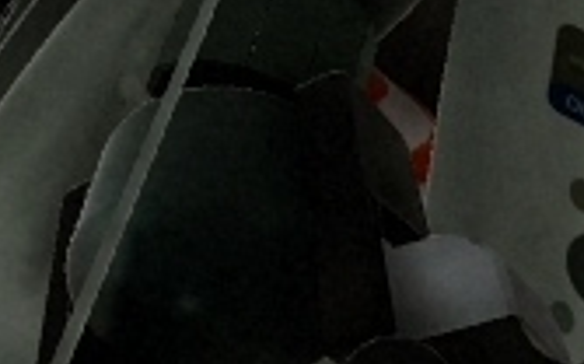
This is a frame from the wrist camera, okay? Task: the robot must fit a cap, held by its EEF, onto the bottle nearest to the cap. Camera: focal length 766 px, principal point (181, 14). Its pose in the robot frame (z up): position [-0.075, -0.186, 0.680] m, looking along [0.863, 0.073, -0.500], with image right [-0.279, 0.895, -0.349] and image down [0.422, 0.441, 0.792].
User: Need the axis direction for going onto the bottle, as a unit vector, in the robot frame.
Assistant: [0.00, 0.00, -1.00]

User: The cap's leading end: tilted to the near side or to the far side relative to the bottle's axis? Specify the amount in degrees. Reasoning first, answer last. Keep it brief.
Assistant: If it were straight, the cap would be seen about 70° from end-on
It's seen about 44° from end-on
Its rear end leans 70 - 44 = 26° to the near side, so its leading end points to the far side
=> 26° to the far side

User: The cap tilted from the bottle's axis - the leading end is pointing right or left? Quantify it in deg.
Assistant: 7° left

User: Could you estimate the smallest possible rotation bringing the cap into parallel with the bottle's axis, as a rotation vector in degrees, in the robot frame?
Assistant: [1, 27, 0]

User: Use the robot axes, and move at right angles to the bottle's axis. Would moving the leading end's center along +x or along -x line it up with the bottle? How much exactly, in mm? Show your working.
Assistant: Move right ≈ 0.1 mm, along [-0.22, 0.97, 0.00]
Move to the far side ≈ -0.3 mm, along [0.97, 0.22, 0.00]
x: 0.1 × -0.22 + -0.3 × 0.97 = -0.3 mm
=> 0.3 mm -x

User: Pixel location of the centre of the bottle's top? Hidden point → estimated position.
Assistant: (244, 120)

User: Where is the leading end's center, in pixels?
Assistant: (223, 176)

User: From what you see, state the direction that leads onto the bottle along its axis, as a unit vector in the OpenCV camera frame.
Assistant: [0.35, -0.79, 0.50]

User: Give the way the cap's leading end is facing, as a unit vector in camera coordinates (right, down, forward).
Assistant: [0.17, -0.52, 0.84]

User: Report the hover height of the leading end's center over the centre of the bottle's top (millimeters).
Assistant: 9.7

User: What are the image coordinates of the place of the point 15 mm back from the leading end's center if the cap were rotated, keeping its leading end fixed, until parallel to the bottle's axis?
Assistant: (188, 272)

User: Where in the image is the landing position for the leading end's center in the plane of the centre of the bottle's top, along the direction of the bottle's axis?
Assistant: (243, 120)
